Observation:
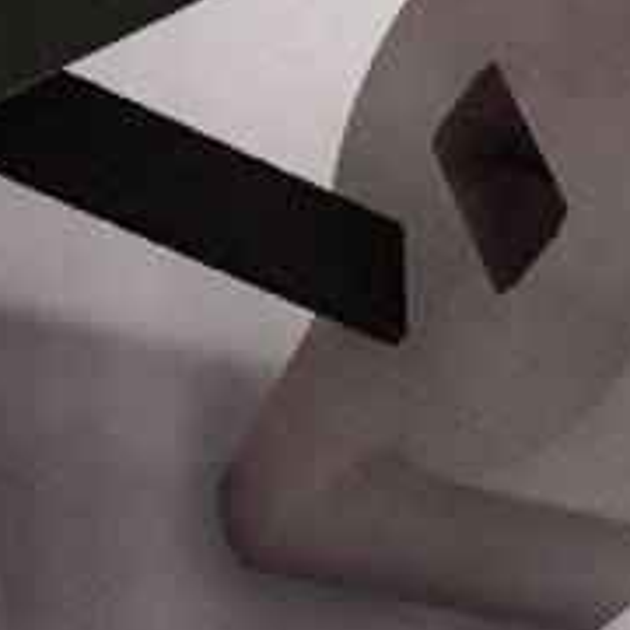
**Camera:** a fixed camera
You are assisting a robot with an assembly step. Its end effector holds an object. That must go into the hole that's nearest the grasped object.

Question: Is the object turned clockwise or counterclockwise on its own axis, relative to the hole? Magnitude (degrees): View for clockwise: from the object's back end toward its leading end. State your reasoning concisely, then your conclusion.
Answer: Across its leading end, its midline runs from (392,293) to (409,278)
Matched to the hole, that would run from (393,295) to (409,276)
So it's rolled about 12° clockwise
Answer: clockwise, 12°

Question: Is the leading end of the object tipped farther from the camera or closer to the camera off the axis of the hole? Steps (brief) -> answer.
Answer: If it were straight, the object would be seen about 56° from end-on
It's seen about 62° from end-on
Its back end leans 62 - 56 = 6° farther from the camera, so its leading end points closer to the camera
Answer: closer

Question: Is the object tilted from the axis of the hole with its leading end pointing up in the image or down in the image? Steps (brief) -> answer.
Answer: Leading end at (401,285)
20 mm back along its center line: (100,150)
If it were straight, that would be at (98,203)
The difference has a component of 50.9 px up in the image
At about 18.59 px/mm, that's 50.9 / 18.59 = 2.7 mm
Its back end leans asin(2.7 / 20) = 8° that way, so its leading end points down in the image
Answer: down

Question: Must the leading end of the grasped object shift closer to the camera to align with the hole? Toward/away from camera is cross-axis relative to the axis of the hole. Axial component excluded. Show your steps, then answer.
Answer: Leading end at (401,285), hole at (496,175)
Gap along the axis ≈ 4.9 mm
Pushed straight in, it lands at (469,304)
Its miss has a component of 7.5 px closer to the camera
Scale that way ≈ 10.26 px/mm
Offset = 7.5 / 10.26 = 0.7 mm
Answer: no

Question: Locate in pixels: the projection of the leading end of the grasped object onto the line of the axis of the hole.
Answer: (429,155)
